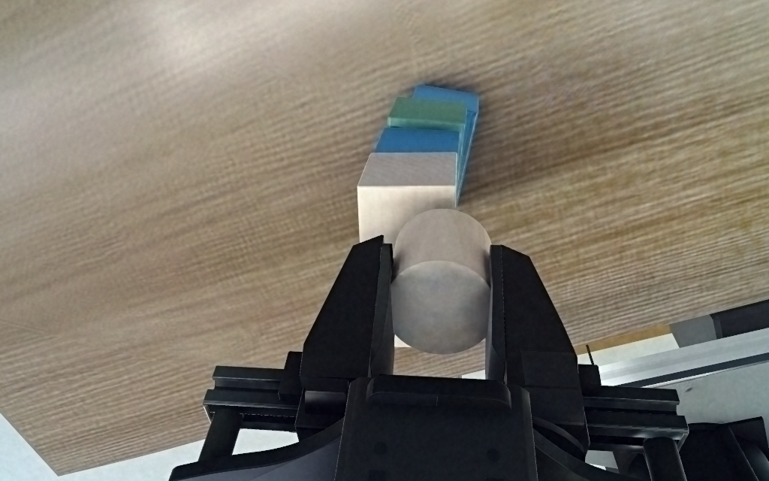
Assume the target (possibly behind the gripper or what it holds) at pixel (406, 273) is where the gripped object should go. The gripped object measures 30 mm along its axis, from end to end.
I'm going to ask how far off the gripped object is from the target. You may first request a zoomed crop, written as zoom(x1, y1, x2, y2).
zoom(220, 0, 660, 440)
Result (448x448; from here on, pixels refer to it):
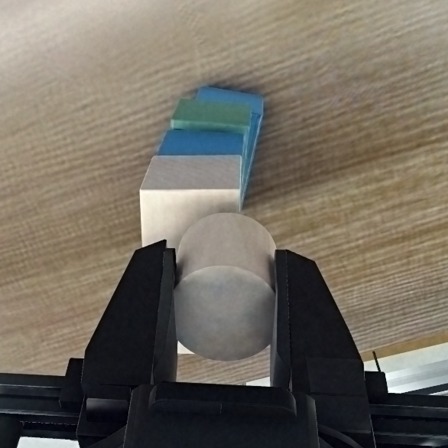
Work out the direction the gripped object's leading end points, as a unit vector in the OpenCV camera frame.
[0.12, -0.47, 0.87]
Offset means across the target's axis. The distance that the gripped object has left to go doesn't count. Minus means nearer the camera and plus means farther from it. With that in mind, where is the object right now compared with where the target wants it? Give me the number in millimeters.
-13 mm
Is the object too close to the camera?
Yes.
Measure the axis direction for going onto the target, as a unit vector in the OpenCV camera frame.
[0.11, -0.47, 0.87]
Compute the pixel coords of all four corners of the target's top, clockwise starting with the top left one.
[138, 187], [241, 190], [234, 357], [146, 353]
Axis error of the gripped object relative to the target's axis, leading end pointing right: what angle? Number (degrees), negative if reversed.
0
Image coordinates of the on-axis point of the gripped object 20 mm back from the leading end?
[224, 294]
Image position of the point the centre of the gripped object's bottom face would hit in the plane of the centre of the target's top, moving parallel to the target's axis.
[227, 245]
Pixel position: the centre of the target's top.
[189, 278]
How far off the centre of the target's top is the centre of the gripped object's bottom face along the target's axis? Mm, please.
7 mm
